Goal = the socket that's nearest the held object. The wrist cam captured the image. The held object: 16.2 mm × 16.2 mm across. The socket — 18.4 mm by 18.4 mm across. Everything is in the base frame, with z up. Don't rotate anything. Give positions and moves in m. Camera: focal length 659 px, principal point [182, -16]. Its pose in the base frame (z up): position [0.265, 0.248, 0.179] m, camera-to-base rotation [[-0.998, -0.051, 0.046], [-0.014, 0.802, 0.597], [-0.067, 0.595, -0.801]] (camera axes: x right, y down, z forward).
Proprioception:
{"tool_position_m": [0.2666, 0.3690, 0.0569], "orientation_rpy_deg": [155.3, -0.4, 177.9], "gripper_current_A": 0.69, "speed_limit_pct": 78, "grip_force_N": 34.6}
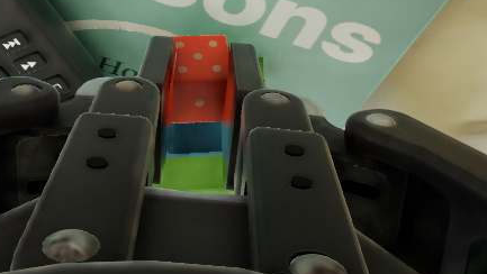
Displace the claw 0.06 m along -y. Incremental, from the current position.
[0.0000, -0.0600, 0.0000]
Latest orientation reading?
[155.3, -0.4, 177.9]
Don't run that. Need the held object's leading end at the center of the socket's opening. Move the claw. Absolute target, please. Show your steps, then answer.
Now at [0.2666, 0.3690, 0.0569]
Move by [-0.0012, 0.0180, -0.0083]
x: 0.2666 - 0.0012 = 0.2654
y: 0.3690 + 0.0180 = 0.3870
z: 0.0569 - 0.0083 = 0.0486
So: [0.2654, 0.3870, 0.0486]
